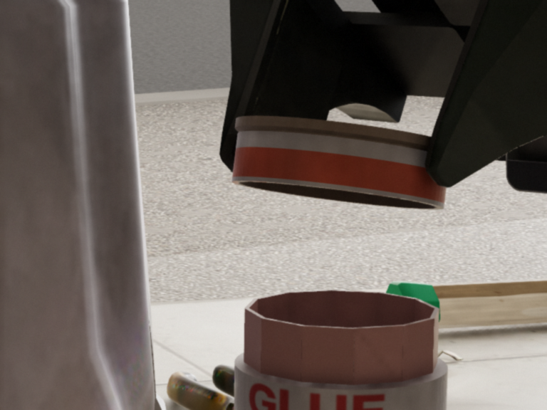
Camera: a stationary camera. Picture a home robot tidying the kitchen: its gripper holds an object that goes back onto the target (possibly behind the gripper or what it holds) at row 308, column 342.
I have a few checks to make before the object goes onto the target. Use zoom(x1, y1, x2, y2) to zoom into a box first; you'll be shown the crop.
zoom(200, 50, 540, 390)
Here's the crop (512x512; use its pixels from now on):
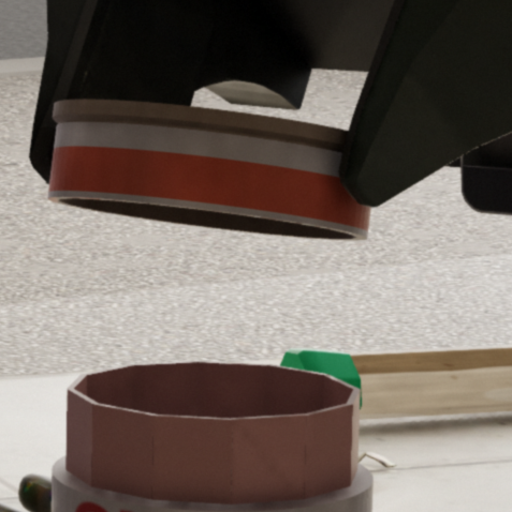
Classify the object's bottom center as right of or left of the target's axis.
left
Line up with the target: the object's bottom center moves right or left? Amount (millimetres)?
2 mm right
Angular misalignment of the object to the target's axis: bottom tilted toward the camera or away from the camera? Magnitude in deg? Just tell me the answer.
11° toward
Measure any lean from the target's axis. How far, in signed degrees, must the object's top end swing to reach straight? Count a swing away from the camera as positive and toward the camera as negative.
-11°
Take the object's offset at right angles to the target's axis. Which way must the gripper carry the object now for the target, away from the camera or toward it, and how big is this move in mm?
Toward the camera, 7 mm.
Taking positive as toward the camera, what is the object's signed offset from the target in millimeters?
-7 mm
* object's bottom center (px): x=207, y=219
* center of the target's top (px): x=214, y=388
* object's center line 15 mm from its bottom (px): x=215, y=148
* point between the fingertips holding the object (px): x=210, y=196
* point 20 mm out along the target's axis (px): x=216, y=294
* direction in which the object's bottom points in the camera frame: [-0.13, 0.99, -0.05]
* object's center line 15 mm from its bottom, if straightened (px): x=208, y=148
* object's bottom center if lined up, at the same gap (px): x=218, y=224
